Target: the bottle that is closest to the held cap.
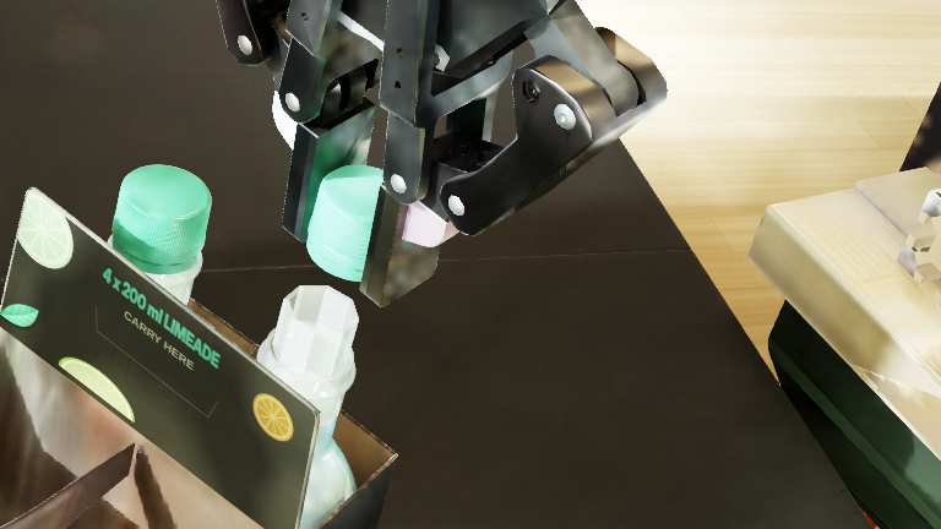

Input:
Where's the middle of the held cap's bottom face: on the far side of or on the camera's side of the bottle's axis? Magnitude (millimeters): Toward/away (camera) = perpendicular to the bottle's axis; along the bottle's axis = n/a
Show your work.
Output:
Leading end at (353, 251), bottle at (321, 309)
Gap along the axis ≈ 15.6 mm
Pushed straight on, it lands at (340, 296)
Its miss has a component of 16.8 px away from the camera
Scale that way ≈ 2.4 px/mm
Offset = 16.8 / 2.4 = 7.0 mm
Answer: 7.0 mm to the far side
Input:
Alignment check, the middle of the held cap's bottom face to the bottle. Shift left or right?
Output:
Left
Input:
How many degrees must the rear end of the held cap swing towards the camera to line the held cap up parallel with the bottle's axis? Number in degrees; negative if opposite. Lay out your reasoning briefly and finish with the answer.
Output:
If it were straight, the held cap would be seen about 52° from end-on
It's seen about 53° from end-on
Its rear end leans 53 - 52 = 1° away from the camera, so its leading end points towards the camera
Answer: 1
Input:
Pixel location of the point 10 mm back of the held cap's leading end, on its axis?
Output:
(360, 221)
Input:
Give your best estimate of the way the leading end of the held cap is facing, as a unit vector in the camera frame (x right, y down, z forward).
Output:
[-0.23, 0.77, 0.59]
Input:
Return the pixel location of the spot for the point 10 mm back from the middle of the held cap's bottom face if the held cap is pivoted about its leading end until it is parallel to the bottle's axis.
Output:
(361, 222)
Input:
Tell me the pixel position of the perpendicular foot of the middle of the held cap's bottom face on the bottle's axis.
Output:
(333, 263)
